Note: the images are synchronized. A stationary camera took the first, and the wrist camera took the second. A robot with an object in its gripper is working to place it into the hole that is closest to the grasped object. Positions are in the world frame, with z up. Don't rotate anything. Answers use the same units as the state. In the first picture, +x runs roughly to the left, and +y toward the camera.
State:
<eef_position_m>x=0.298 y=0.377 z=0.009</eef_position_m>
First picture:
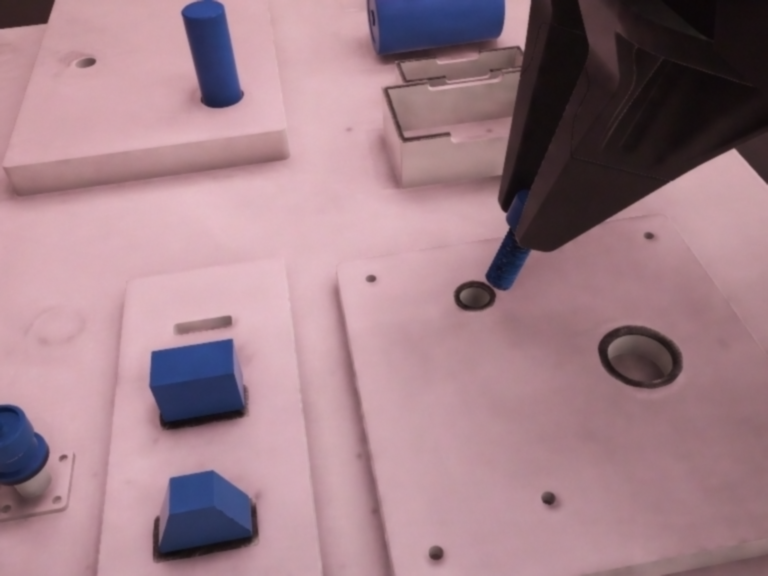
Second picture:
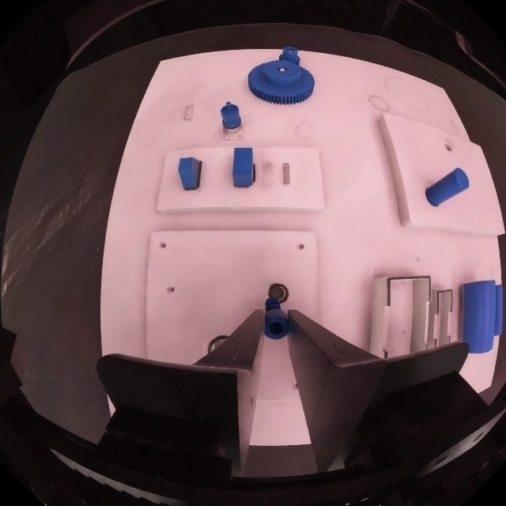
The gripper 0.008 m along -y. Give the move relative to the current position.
x=0.000 y=-0.008 z=0.000
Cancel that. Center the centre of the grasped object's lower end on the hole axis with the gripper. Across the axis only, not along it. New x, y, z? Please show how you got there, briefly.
Now at x=0.298 y=0.377 z=0.009
Move by x=0.006 y=-0.003 z=0.000
x: 0.298 + 0.006 = 0.304
y: 0.377 - 0.003 = 0.374
z: 0.009 + 0.000 = 0.009
Answer: x=0.304 y=0.374 z=0.009
